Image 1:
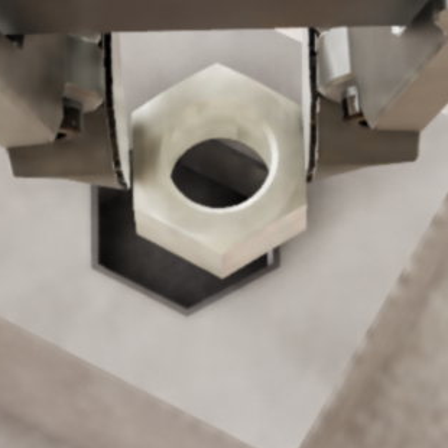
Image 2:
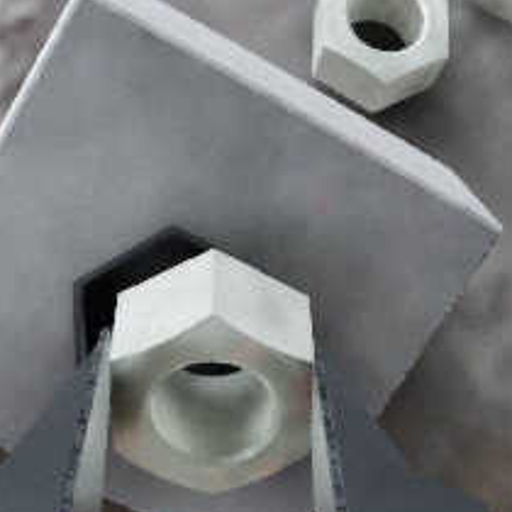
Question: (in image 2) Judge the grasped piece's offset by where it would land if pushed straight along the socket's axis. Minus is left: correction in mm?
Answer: -4.2 mm

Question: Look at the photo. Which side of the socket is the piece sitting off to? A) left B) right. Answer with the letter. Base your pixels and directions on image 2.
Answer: B

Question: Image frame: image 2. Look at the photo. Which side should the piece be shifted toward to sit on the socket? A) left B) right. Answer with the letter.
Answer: A

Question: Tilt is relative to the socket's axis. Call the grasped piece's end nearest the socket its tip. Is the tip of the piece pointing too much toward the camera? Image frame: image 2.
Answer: Yes

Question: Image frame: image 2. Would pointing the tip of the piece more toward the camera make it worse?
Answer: Yes

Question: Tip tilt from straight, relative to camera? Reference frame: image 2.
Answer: 12° toward the camera.

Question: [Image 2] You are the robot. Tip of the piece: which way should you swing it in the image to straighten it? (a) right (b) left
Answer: b

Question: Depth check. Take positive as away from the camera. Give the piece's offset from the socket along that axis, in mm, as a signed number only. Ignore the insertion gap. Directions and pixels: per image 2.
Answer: -1.5

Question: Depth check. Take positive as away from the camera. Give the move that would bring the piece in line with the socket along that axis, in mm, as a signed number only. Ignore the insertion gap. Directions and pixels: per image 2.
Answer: +1.5
